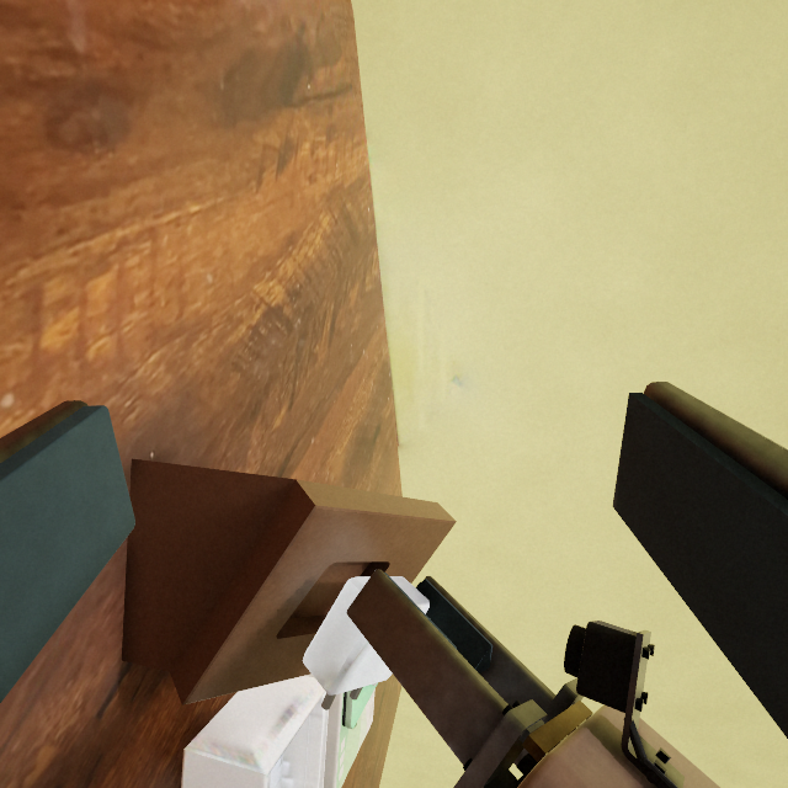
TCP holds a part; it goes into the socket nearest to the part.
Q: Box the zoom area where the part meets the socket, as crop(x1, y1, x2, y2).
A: crop(210, 520, 410, 720)
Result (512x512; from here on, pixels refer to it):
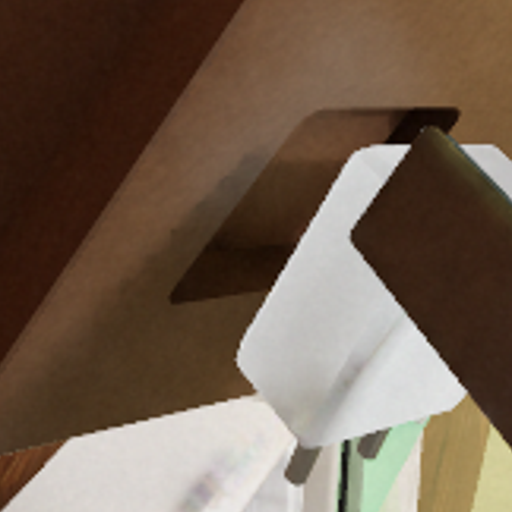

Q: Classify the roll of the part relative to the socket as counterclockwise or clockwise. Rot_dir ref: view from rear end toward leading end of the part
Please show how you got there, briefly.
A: Across its leading end, its midline runs from [314, 342] to [423, 140]
Matched to the socket, that would run from [317, 342] to [420, 140]
So it's rolled about 2° clockwise
Answer: Clockwise

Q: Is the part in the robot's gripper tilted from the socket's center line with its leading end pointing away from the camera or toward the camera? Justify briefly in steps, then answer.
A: Leading end at [368, 242]
10 mm back along its center line: [404, 278]
If it were straight, that would be at [399, 286]
The difference has a component of 1.6 px toward the camera
At about 2.24 px/mm, that's 1.6 / 2.24 = 0.7 mm
Its rear end leans asin(0.7 / 10) = 4° that way, so its leading end points away from the camera
Answer: Away

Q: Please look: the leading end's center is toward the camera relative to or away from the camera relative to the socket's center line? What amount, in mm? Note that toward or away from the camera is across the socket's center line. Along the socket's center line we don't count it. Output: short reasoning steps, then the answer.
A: Leading end at [368, 242], socket at [323, 201]
Gap along the axis ≈ 14.3 mm
Pushed straight in, it lands at [327, 183]
Its miss has a component of 11.3 px toward the camera
Scale that way ≈ 2.44 px/mm
Offset = 11.3 / 2.44 = 4.6 mm
Answer: 4.6 mm toward

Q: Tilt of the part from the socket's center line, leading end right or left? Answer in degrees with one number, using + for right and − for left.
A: -8

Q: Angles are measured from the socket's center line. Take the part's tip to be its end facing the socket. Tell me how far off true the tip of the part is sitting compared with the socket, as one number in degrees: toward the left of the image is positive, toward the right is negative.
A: 8°

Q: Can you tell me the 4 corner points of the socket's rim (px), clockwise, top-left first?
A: [298, 108], [465, 107], [343, 278], [162, 306]

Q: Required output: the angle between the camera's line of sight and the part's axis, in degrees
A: 62

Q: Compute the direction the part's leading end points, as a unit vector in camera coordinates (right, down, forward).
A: [-0.68, -0.38, 0.62]
